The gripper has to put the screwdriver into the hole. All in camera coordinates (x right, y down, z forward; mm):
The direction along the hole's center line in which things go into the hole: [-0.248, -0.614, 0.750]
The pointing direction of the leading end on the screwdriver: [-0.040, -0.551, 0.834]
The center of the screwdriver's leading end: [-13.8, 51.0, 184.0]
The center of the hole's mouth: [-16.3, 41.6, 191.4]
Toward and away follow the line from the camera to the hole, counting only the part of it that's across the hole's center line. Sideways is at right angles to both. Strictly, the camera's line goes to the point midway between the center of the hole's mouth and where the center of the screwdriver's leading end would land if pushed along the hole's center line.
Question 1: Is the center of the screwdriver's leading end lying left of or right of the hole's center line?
left
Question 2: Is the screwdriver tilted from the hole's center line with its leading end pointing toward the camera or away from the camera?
away
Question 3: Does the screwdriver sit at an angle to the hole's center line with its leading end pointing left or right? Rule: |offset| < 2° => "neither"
right
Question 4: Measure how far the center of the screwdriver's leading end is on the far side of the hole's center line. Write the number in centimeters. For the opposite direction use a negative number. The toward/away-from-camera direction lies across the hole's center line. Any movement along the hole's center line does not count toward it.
0.26
